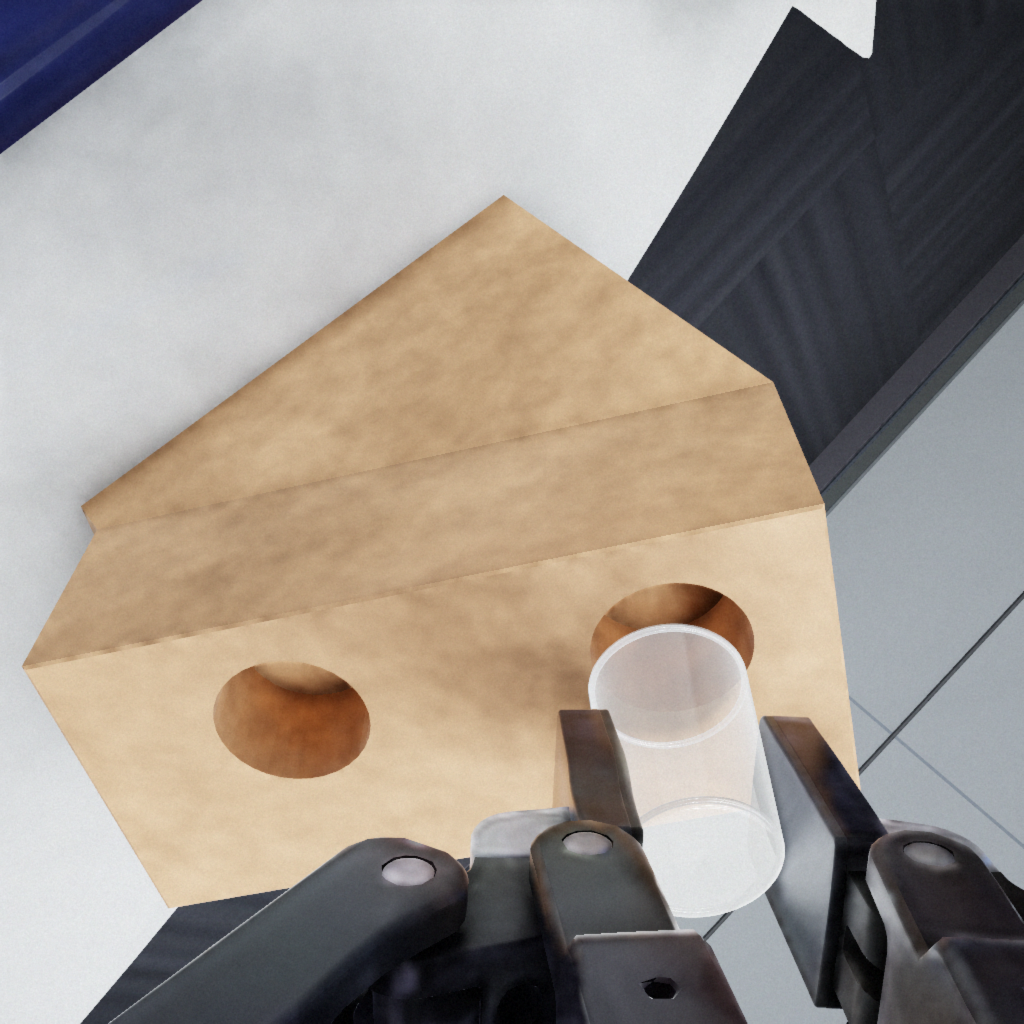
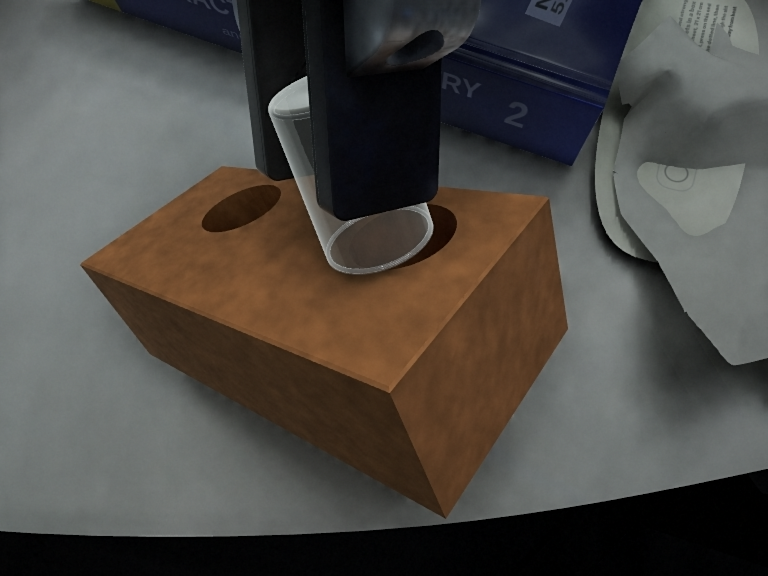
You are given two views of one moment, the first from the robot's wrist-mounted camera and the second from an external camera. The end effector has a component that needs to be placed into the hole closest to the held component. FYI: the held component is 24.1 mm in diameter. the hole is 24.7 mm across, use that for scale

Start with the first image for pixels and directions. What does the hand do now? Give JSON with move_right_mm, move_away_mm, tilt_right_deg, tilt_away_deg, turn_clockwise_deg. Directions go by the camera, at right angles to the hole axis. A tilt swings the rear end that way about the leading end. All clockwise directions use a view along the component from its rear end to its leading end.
{"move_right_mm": 1.6, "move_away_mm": -5.2, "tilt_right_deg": -1, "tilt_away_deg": 0, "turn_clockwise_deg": 0}
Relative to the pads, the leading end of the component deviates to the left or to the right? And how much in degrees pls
right, 0.3°
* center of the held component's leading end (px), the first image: (667, 686)
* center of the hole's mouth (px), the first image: (671, 649)
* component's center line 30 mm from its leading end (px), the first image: (695, 837)
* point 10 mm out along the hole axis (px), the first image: (679, 693)
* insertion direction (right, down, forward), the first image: [0.00, -0.53, 0.85]
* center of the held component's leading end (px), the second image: (379, 239)
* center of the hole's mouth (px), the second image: (401, 234)
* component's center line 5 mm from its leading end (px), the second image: (372, 220)
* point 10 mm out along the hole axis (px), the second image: (388, 196)
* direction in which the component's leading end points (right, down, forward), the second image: [0.29, 0.76, 0.59]
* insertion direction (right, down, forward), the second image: [0.30, 0.76, 0.58]
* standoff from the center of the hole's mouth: 2 mm
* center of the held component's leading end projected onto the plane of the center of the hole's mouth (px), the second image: (382, 247)
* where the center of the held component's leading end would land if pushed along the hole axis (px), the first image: (666, 677)
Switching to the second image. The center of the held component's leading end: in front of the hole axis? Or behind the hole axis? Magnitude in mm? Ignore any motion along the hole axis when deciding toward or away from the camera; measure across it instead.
in front, 2 mm
